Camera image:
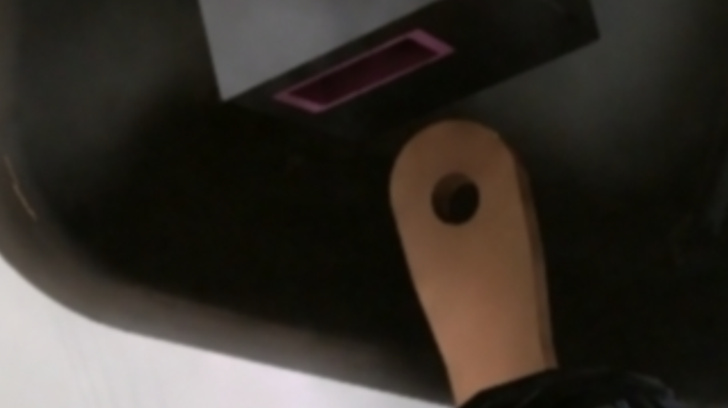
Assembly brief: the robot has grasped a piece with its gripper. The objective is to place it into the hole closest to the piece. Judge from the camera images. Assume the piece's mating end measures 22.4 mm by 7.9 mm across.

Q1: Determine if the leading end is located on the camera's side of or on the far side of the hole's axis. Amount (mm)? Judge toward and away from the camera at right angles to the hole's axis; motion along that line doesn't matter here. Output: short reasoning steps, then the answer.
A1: Leading end at [445, 128], hole at [364, 73]
Gap along the axis ≈ 9.0 mm
Pushed straight in, it lands at [432, 79]
Its miss has a component of 19.3 px away from the camera
Scale that way ≈ 2.51 px/mm
Offset = 19.3 / 2.51 = 7.7 mm
Answer: far side, 7.7 mm

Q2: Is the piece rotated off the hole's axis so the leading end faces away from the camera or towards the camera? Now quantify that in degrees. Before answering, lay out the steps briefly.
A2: If it were straight, the piece would be seen about 70° from end-on
It's seen about 69° from end-on
Its rear end leans 70 - 69 = 1° towards the camera, so its leading end points away from the camera
Answer: away, 1 degree

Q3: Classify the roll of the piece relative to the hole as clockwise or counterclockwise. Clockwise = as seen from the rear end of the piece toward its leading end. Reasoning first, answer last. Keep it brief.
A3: Across its leading end, its midline runs from [415, 138] to [475, 118]
Matched to the hole, that would run from [418, 140] to [472, 117]
So it's rolled about 10° clockwise
Answer: clockwise

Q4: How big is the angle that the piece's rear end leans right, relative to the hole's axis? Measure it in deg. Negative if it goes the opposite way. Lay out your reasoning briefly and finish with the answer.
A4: Leading end at [445, 128]
30 mm back along its center line: [486, 296]
If it were straight, that would be at [488, 296]
The difference has a component of 1.5 px left
At about 6.06 px/mm, that's 1.5 / 6.06 = 0.2 mm
Its rear end leans asin(0.2 / 30) = 0° that way
Answer: 0

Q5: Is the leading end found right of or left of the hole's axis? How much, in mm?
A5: right, 10.7 mm

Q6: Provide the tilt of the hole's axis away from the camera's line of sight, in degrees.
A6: 66 degrees

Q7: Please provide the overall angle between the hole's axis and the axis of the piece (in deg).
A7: 1 degree
